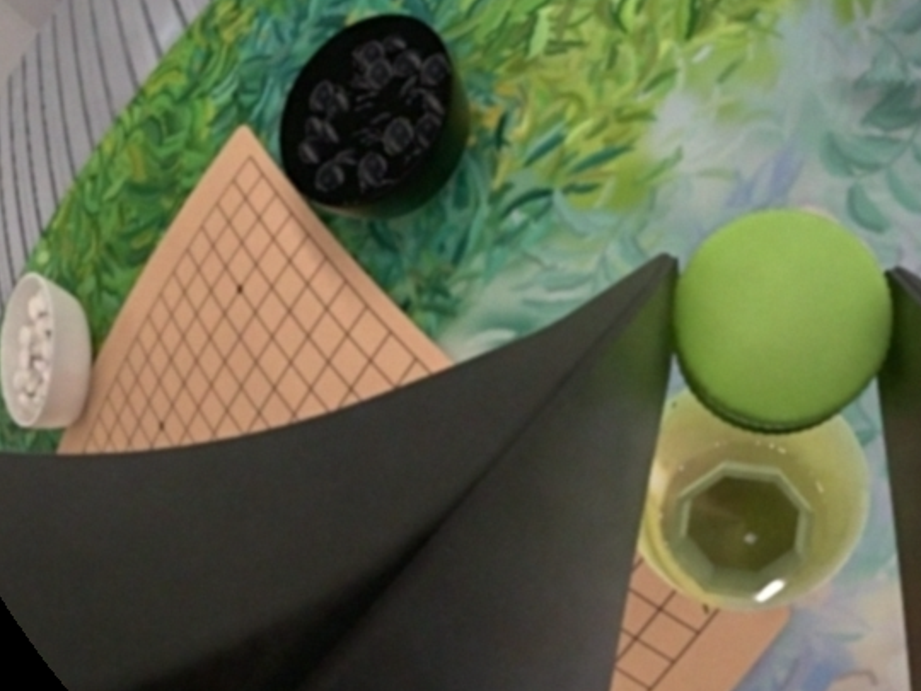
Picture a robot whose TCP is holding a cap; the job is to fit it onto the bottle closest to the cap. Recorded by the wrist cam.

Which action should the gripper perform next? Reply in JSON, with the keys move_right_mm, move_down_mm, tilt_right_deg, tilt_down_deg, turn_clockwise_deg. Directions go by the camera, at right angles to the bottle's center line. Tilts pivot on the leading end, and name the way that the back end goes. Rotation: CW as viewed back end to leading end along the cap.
{"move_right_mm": -5.4, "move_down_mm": 36.7, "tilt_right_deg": -1, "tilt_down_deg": 1, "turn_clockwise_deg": 0}
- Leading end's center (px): (775, 332)
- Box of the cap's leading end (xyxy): [672, 234, 876, 435]
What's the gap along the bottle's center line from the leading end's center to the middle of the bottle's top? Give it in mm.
Hard to tell from nearly end-on: about 7 to 20 mm. A side view would settle it.
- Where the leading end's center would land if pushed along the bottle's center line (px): (772, 342)
